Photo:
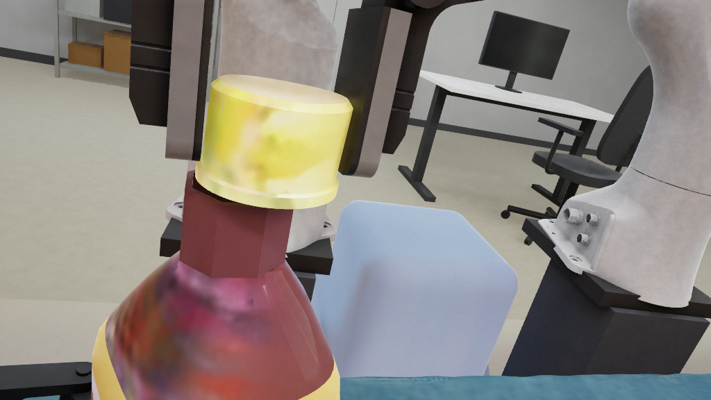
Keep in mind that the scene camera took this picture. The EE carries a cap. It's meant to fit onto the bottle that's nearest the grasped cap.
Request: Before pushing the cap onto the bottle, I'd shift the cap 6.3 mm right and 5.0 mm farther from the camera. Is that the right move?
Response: Not yet. That move goes the wrong way. Shift the cap 6.3 mm left and 5.0 mm farther from the camera. Then slide it straight on.
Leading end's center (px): [267, 182]
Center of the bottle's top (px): [241, 183]
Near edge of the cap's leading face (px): [266, 210]
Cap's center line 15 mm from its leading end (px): [277, 121]
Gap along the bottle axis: 3.3 mm
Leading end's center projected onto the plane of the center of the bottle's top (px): [266, 195]
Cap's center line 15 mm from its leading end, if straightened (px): [277, 122]
